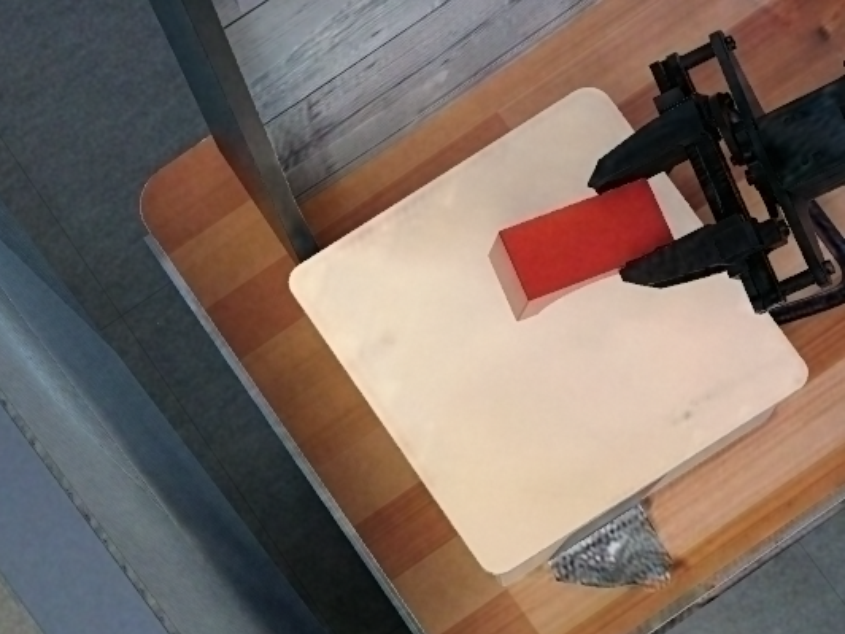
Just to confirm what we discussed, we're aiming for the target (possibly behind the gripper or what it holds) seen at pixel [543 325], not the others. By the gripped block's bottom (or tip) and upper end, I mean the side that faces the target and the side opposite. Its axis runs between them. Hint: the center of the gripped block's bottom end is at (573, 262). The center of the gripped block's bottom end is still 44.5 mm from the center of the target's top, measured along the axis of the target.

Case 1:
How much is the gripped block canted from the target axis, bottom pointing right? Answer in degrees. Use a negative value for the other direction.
-10
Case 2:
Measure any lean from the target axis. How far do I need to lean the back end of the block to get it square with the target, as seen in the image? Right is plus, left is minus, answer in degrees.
-10°
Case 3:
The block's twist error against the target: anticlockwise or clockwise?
The twist error is clockwise.
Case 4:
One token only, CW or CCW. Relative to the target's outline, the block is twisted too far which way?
CW
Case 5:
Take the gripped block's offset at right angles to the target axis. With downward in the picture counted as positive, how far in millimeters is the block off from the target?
-14.9 mm
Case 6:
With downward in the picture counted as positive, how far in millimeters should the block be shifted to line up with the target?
+14.9 mm
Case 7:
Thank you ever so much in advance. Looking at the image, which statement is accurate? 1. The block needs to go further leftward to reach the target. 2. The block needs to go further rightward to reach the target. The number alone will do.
1
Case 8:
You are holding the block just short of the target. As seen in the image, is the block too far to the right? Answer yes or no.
Yes
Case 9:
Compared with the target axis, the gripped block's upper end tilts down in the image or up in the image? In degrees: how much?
3 degrees up
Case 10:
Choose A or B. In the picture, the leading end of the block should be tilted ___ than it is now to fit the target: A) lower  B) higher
B
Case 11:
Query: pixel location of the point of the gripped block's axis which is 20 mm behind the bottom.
(583, 246)
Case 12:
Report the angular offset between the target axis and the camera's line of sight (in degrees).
12
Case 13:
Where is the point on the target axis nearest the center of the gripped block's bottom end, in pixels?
(543, 301)
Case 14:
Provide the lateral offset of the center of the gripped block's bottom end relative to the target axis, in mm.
19.0
